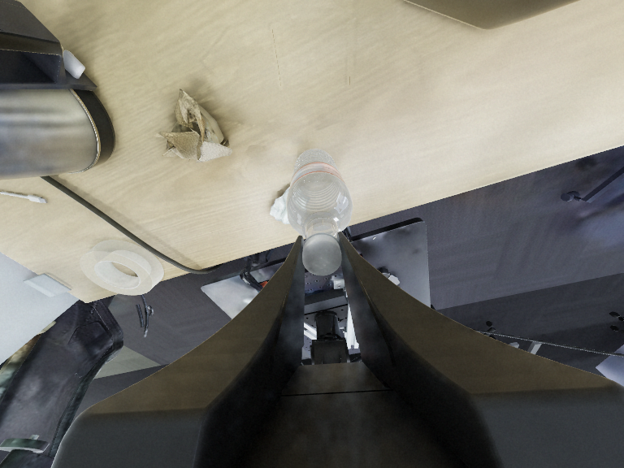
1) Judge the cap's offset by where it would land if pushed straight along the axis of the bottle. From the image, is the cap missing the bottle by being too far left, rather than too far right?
Yes
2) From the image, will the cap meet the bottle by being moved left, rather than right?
No
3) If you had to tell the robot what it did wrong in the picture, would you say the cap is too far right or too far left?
I'd say it's too far left.
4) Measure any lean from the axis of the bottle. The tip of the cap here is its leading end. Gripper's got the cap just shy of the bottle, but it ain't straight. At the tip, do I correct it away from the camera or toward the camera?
Toward
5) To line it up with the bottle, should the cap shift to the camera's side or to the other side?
the camera's side
